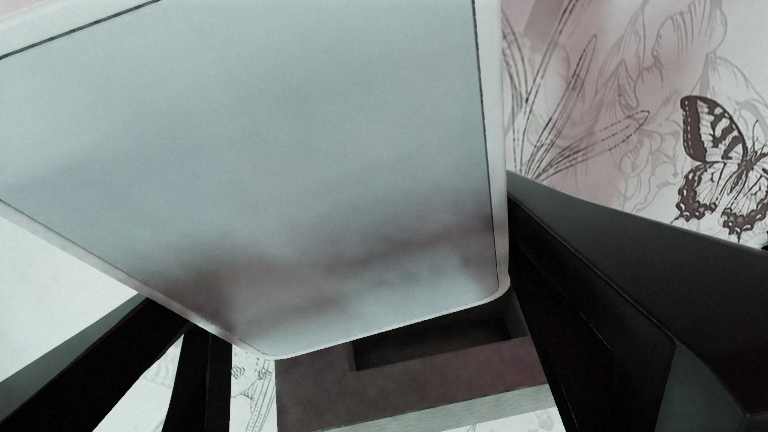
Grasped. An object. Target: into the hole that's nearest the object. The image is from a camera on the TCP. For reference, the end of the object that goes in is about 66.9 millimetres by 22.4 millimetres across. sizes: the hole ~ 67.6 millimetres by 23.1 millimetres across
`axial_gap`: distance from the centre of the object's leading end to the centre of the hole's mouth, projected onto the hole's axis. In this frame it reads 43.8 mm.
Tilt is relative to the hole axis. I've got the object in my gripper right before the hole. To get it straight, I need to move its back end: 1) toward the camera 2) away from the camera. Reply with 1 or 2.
2
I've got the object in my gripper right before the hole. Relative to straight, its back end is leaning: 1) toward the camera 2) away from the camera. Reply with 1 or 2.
1
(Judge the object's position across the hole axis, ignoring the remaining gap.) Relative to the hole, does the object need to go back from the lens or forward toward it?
Back from the lens, 10 mm.
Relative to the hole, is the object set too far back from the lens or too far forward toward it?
Too far forward toward the lens, 10 mm.
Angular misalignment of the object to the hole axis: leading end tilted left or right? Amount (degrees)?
10° right
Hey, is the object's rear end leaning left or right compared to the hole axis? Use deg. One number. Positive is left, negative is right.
10
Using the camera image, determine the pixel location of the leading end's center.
(378, 294)
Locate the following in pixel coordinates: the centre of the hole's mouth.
(437, 322)
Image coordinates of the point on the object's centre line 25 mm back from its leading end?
(351, 254)
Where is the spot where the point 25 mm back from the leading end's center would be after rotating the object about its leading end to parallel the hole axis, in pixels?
(370, 244)
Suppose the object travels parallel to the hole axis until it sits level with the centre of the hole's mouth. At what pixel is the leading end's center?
(387, 351)
